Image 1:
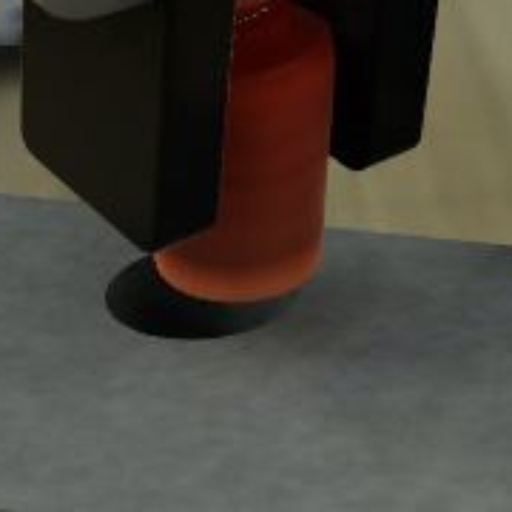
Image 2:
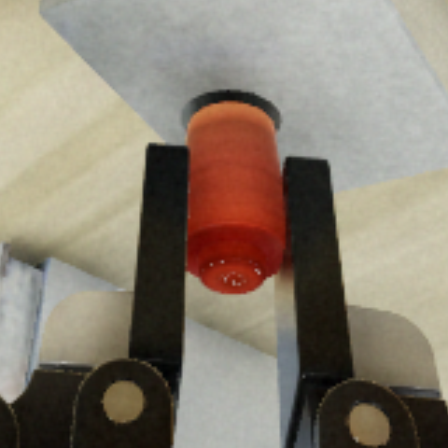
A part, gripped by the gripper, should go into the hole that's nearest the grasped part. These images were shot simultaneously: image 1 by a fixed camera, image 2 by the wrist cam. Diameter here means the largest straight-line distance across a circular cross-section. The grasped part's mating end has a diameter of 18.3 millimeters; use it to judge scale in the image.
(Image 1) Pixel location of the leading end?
(238, 259)

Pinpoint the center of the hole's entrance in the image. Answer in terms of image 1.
(202, 289)

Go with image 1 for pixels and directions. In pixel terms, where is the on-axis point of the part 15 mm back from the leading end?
(231, 121)

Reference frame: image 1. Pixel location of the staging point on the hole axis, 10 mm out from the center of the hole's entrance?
(193, 200)

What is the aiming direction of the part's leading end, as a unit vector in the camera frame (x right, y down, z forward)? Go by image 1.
[0.12, 0.85, 0.50]

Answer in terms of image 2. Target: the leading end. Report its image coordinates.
(230, 128)

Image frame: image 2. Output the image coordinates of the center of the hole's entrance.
(230, 120)

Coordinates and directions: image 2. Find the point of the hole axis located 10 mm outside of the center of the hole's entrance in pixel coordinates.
(230, 168)

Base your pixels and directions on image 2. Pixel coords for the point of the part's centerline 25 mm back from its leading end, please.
(232, 261)

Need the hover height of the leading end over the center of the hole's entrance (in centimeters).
0.56 cm

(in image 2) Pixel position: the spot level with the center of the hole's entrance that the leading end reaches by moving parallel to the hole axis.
(231, 101)

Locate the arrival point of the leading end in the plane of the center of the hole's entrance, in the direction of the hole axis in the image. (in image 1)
(242, 310)

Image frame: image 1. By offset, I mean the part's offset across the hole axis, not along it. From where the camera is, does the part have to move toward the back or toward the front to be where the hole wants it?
back

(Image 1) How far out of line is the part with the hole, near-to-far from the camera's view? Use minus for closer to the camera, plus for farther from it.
-4.6 mm

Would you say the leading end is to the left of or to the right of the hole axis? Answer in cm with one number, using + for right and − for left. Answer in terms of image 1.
0.37

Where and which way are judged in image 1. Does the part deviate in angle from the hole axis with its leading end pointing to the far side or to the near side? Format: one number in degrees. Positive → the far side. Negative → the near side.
4

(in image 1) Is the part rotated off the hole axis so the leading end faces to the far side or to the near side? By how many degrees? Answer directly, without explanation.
far side, 4°
